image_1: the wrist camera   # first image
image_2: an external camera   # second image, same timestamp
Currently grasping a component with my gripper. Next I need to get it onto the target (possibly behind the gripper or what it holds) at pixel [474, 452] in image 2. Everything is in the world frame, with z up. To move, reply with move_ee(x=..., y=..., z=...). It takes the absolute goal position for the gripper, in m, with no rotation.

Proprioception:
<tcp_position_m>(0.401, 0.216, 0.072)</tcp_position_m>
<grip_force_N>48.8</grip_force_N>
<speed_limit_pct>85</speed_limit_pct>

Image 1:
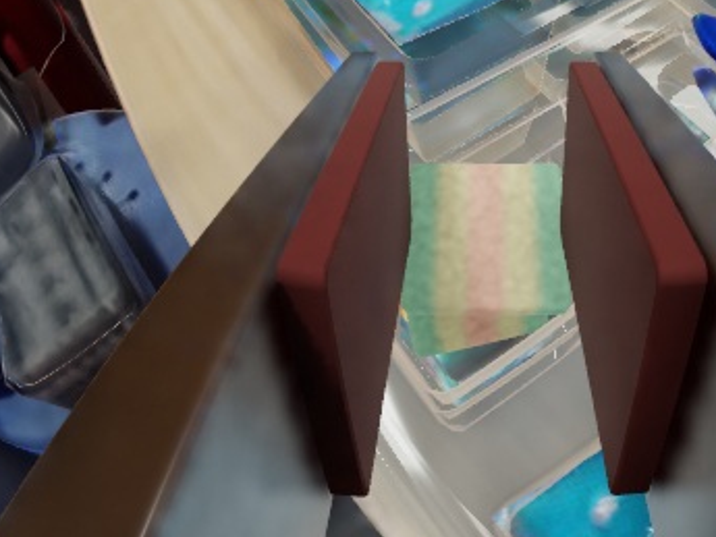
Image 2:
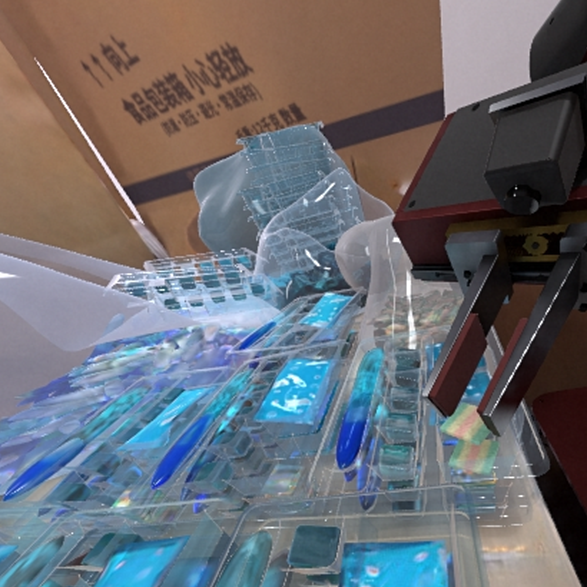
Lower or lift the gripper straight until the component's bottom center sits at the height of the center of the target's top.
move_ee(x=0.401, y=0.216, z=0.056)
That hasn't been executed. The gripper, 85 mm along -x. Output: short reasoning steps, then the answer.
Now at (0.401, 0.216, 0.072)
Move by (-0.085, 0.000, 0.000)
x: 0.401 - 0.085 = 0.316
y: 0.216 + 0.000 = 0.216
z: 0.072 + 0.000 = 0.072
Answer: move_ee(x=0.316, y=0.216, z=0.072)
